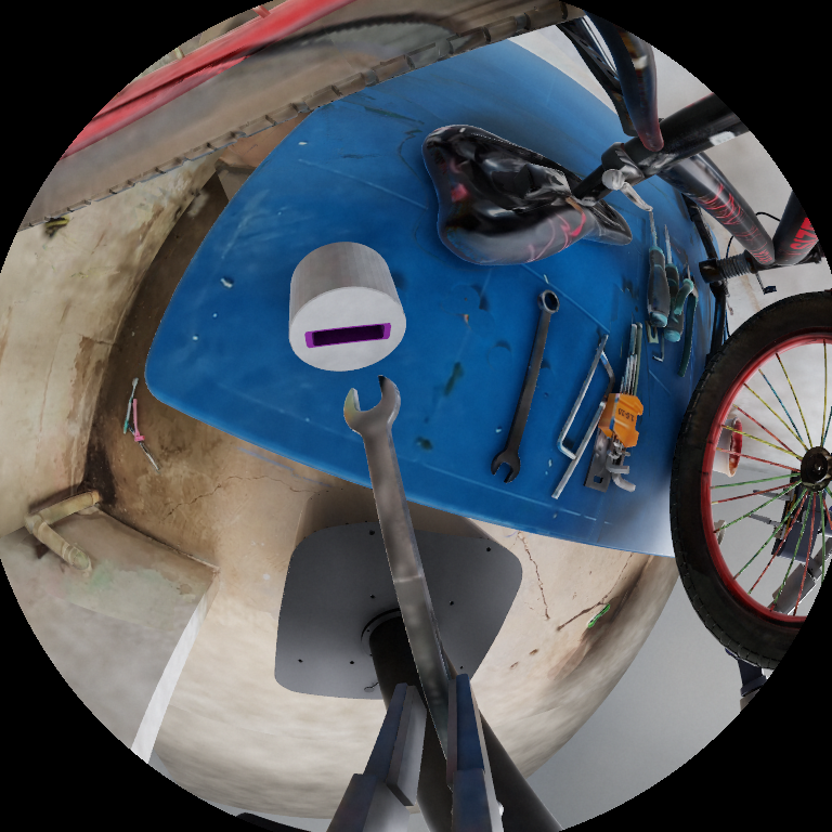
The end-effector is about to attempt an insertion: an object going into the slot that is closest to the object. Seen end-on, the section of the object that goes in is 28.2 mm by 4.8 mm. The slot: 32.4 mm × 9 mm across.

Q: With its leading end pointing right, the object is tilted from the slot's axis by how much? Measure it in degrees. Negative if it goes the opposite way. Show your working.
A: Leading end at (367, 382)
50 mm back along its center line: (387, 485)
If it were straight, that would be at (389, 484)
The difference has a component of 2.2 px left
At about 2.47 px/mm, that's 2.2 / 2.47 = 0.9 mm
Its tail end leans asin(0.9 / 50) = 1° that way, so its leading end points right
Answer: 1

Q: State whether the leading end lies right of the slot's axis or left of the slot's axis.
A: right

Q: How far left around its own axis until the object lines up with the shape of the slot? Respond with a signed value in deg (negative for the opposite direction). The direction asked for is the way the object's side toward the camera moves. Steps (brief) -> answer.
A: Across its leading end, its midline runs from (350, 390) to (384, 374)
Matched to the slot, that would run from (347, 385) to (386, 380)
So it's rolled about 33° left
Answer: -33

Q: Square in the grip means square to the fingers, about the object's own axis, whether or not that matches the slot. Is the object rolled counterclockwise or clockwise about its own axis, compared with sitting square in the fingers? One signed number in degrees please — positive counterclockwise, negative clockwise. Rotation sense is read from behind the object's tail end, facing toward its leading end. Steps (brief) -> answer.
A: Across its leading end, its midline runs from (350, 390) to (384, 374)
Square in the fingers, that would run from (348, 388) to (386, 376)
So it's rolled about 14° counterclockwise
Answer: 14

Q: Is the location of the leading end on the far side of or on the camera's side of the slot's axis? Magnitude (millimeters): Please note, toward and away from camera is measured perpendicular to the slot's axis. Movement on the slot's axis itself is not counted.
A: far side, 20.5 mm

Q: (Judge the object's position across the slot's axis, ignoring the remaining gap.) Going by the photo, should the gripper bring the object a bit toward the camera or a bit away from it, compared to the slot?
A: A bit toward the camera, 20.5 mm.

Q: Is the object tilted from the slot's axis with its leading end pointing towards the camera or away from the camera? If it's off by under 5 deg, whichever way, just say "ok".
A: ok

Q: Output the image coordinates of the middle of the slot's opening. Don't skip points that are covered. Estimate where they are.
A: (348, 335)

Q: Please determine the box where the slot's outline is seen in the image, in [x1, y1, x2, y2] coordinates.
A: [311, 324, 384, 346]

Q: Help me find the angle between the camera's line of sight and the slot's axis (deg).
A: 46 deg

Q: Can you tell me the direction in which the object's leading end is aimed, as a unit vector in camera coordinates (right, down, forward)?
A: [-0.23, -0.88, 0.43]

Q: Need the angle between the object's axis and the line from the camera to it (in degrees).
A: 57 deg

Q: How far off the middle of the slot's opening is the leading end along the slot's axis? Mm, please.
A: 13.2 mm

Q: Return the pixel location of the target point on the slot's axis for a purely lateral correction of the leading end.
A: (352, 357)

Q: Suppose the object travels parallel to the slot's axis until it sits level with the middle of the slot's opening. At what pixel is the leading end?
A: (362, 361)
